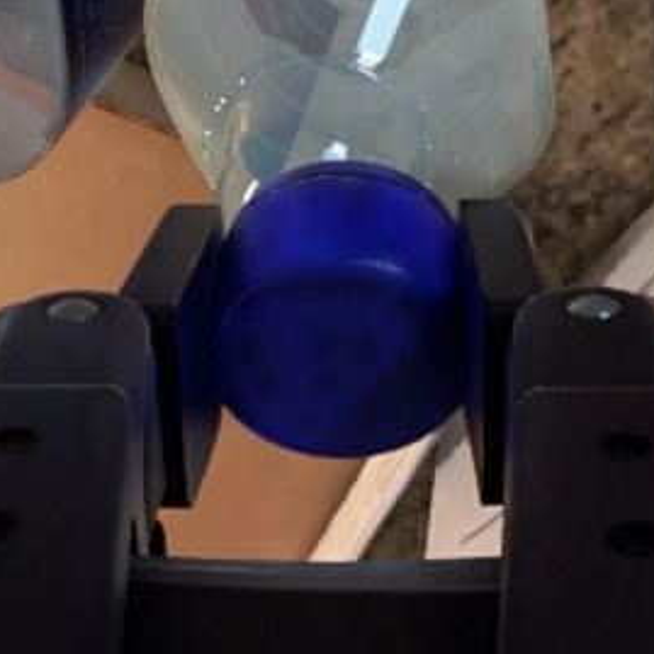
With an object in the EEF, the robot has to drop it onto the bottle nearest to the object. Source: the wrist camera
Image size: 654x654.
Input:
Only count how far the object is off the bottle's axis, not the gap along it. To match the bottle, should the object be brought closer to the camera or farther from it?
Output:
Farther

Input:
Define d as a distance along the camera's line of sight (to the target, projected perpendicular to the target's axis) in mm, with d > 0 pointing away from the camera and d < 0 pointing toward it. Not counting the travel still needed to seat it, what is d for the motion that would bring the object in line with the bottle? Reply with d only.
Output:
2.4

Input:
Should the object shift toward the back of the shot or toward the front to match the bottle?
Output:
Toward the back

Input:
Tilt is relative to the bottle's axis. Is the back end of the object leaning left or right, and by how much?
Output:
Right, 7.0°

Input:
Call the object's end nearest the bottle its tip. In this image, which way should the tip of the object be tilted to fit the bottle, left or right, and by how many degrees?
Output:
Right, 7.0 degrees

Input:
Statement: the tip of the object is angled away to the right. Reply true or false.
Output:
false

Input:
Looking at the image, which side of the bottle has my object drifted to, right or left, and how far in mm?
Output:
Right, 6.7 mm

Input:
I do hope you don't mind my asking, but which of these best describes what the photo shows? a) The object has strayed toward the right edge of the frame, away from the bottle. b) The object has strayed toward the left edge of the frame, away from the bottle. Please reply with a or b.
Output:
a

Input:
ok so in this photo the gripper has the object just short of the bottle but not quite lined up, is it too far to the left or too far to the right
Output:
too far to the right
